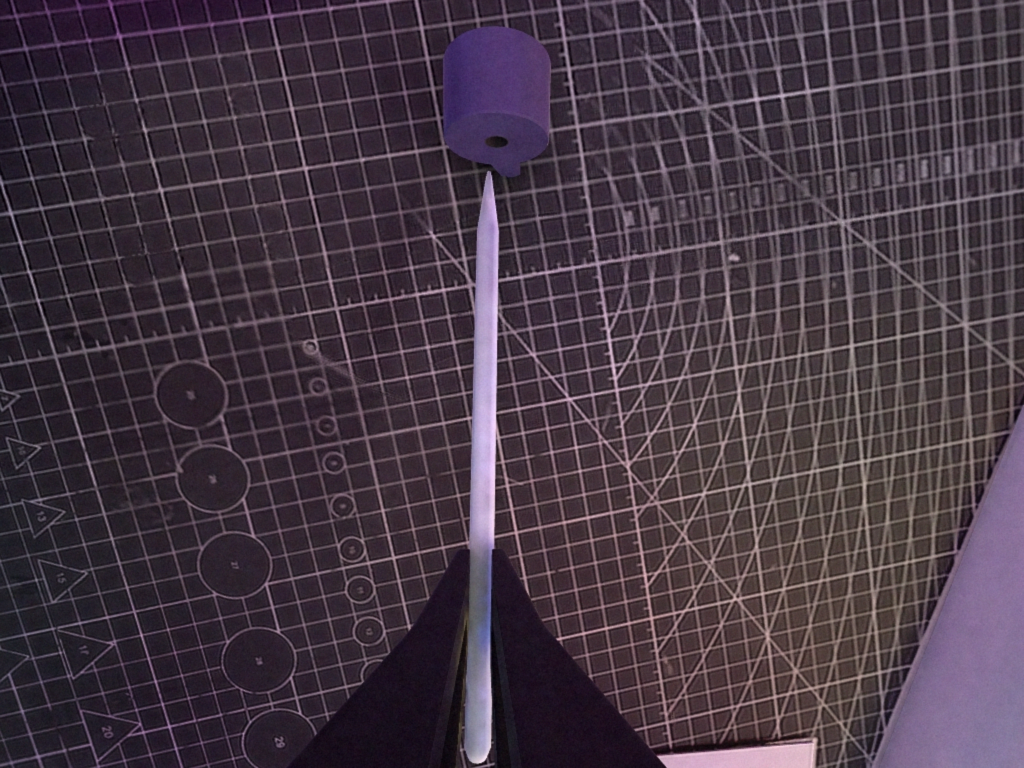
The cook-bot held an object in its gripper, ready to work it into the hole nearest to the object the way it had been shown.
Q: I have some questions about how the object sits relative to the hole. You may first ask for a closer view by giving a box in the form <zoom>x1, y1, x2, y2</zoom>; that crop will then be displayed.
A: <zoom>400, 110, 580, 290</zoom>
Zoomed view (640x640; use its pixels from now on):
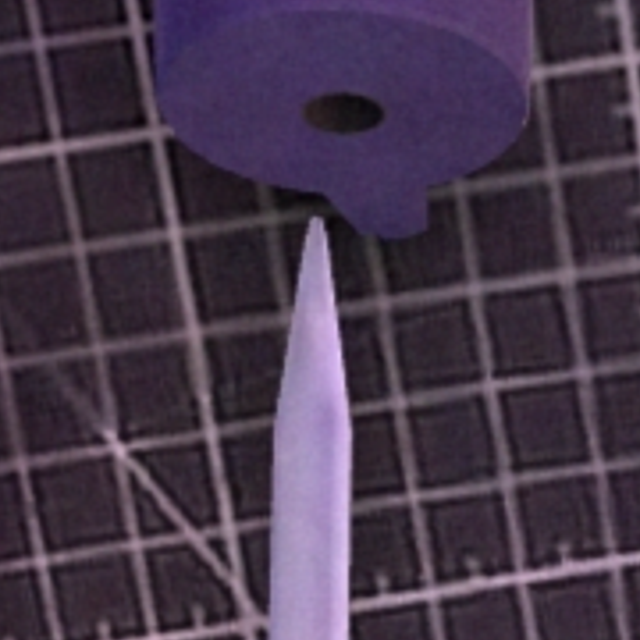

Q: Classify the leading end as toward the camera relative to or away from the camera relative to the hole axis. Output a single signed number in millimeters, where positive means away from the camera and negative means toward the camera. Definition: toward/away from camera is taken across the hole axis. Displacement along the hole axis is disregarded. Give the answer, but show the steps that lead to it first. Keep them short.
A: Leading end at (316, 220), hole at (343, 113)
Gap along the axis ≈ 10.4 mm
Pushed straight in, it lands at (317, 88)
Its miss has a component of 24.9 px toward the camera
Scale that way ≈ 6.01 px/mm
Offset = 24.9 / 6.01 = 4.1 mm
Final answer: -4.1

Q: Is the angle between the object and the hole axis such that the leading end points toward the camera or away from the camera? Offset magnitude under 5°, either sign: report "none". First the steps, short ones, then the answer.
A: If it were straight, the object would be seen about 68° from end-on
It's seen about 54° from end-on
Its back end leans 68 - 54 = 14° toward the camera, so its leading end points away from the camera
Final answer: away

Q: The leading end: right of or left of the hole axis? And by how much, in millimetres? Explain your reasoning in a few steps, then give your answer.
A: Leading end at (316, 220), hole at (343, 113)
Gap along the axis ≈ 10.4 mm
Pushed straight in, it lands at (317, 88)
Its miss has a component of 26.8 px left
Scale that way ≈ 11.92 px/mm
Offset = 26.8 / 11.92 = 2.2 mm
Final answer: left, 2.2 mm
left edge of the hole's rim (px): (303, 112)
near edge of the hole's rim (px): (344, 93)
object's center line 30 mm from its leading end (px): (310, 561)
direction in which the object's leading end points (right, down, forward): [0.01, -0.99, 0.15]
